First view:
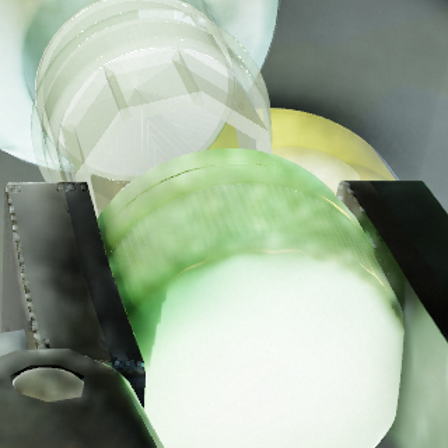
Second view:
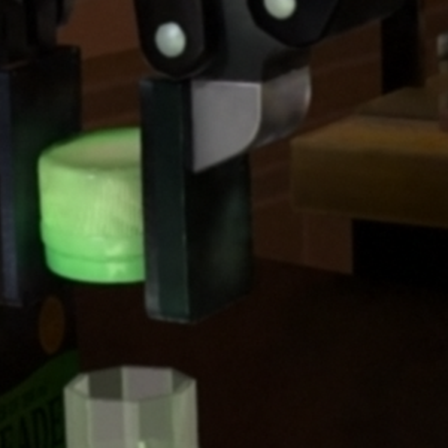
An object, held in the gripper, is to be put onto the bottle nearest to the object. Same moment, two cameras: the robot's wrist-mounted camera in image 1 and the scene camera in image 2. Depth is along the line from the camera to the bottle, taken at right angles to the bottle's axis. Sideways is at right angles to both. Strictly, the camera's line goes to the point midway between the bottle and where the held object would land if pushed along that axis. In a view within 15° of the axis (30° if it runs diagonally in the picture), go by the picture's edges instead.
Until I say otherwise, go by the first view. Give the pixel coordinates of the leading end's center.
[217, 275]
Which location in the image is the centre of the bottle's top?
[178, 190]
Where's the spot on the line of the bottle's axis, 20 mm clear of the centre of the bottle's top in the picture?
[214, 273]
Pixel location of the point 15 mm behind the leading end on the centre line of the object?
[252, 364]
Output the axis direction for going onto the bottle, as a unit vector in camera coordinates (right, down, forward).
[-0.02, -0.33, 0.94]
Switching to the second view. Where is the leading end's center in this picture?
[126, 257]
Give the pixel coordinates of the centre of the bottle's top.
[129, 383]
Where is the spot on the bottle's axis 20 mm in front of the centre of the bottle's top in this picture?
[124, 261]
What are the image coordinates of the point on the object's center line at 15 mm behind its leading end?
[119, 165]
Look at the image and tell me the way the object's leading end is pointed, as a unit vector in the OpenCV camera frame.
[0.09, 0.93, 0.36]
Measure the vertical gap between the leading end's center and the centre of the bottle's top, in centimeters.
2.1 cm
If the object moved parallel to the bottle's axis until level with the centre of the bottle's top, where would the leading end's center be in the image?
[131, 383]
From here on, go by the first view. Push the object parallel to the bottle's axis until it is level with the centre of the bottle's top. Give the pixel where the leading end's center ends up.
[180, 188]
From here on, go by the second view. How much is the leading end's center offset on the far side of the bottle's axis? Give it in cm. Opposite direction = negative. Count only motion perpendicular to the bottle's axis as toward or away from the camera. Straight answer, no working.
0.0
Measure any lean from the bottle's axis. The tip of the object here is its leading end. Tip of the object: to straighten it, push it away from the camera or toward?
Toward
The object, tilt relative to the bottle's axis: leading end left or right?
Right
